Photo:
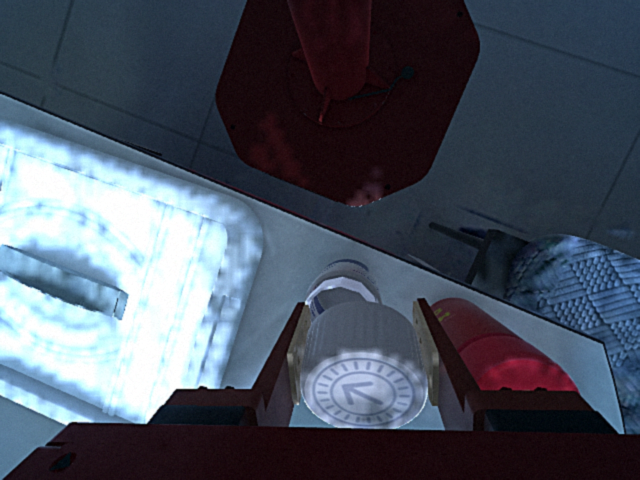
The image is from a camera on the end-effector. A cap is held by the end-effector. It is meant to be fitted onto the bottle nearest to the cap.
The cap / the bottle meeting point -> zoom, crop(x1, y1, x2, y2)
crop(260, 260, 460, 460)
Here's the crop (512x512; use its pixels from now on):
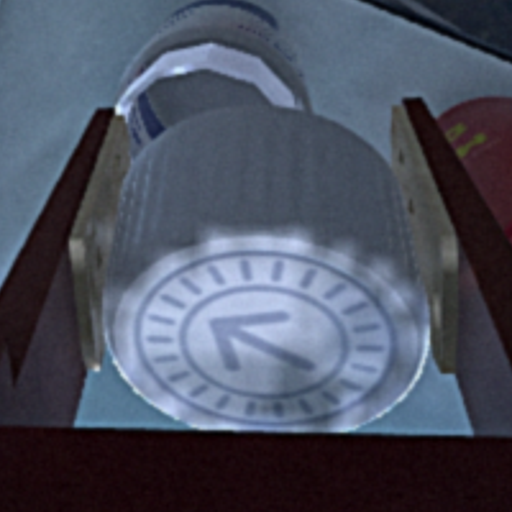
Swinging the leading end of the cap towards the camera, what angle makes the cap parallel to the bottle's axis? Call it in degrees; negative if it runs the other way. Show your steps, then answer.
Leading end at (259, 217)
20 mm back along its center line: (262, 321)
If it were straight, that would be at (259, 272)
The difference has a component of 54.4 px farther from the camera
At about 6.84 px/mm, that's 54.4 / 6.84 = 8.0 mm
Its tail end leans asin(8.0 / 20) = 24° that way, so its leading end points closer to the camera
Final answer: -24
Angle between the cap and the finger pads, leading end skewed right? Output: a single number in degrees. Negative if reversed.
0
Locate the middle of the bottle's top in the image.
(202, 164)
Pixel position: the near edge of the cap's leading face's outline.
(279, 104)
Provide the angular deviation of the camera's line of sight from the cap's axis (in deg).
45
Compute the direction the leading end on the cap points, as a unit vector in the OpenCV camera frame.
[0.10, -0.45, 0.89]
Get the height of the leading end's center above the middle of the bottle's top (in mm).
23.7
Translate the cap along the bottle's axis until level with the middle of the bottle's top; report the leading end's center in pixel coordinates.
(260, 169)
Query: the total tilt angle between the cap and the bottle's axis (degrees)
24
